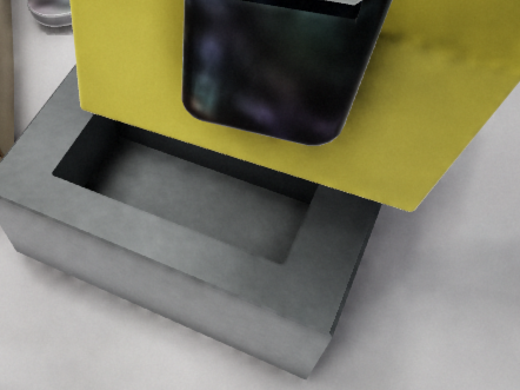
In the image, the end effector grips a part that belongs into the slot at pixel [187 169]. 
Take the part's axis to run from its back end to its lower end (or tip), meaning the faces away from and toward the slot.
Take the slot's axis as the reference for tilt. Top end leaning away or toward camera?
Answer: away
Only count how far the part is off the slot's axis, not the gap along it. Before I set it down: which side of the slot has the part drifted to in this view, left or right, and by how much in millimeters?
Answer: Right, 14 millimeters
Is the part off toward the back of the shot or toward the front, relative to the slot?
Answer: Toward the front
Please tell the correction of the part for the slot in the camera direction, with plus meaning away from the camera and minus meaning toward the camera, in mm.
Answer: +9 mm
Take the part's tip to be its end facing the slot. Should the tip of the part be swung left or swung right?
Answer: It should be swung right.
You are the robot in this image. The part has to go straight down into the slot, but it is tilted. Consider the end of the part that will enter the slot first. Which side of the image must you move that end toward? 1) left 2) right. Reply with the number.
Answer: 2
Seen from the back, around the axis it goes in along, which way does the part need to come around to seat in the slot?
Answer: Clockwise
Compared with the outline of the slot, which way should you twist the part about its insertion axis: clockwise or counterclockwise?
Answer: Twist it clockwise.
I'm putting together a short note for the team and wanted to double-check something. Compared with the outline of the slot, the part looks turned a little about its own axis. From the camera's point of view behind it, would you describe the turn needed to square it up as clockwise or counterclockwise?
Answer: Clockwise
